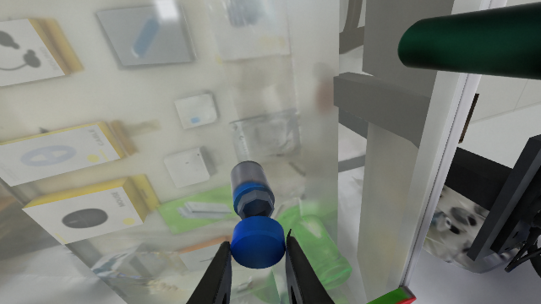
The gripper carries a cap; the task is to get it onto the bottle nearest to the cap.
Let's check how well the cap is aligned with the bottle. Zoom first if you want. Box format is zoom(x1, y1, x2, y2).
zoom(200, 160, 310, 270)
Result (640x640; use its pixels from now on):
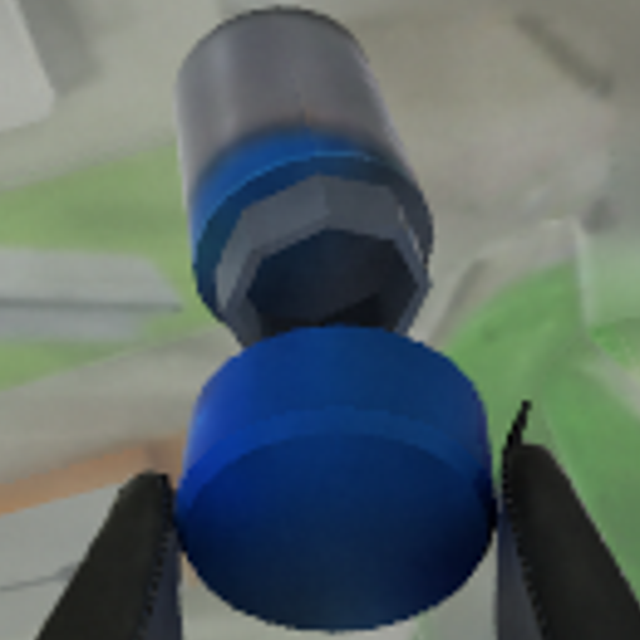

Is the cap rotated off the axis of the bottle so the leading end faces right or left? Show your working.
Leading end at [339, 436]
10 mm back along its center line: [336, 540]
If it were straight, that would be at [363, 537]
The difference has a component of 26.3 px left
At about 12.87 px/mm, that's 26.3 / 12.87 = 2.0 mm
Its rear end leans asin(2.0 / 10) = 12° that way, so its leading end points right
=> Right

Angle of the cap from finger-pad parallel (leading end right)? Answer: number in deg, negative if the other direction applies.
0

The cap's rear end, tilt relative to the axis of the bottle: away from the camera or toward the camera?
Toward

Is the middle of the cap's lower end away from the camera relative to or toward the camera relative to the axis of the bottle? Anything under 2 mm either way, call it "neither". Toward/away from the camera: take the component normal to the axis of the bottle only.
neither

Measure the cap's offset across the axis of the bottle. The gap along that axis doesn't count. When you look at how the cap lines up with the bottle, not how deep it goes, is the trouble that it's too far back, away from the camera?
Yes
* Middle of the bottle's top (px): [328, 300]
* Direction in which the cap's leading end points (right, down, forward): [-0.04, -0.45, 0.89]
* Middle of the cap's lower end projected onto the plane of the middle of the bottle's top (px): [310, 316]
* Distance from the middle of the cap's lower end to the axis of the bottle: 2.5 mm
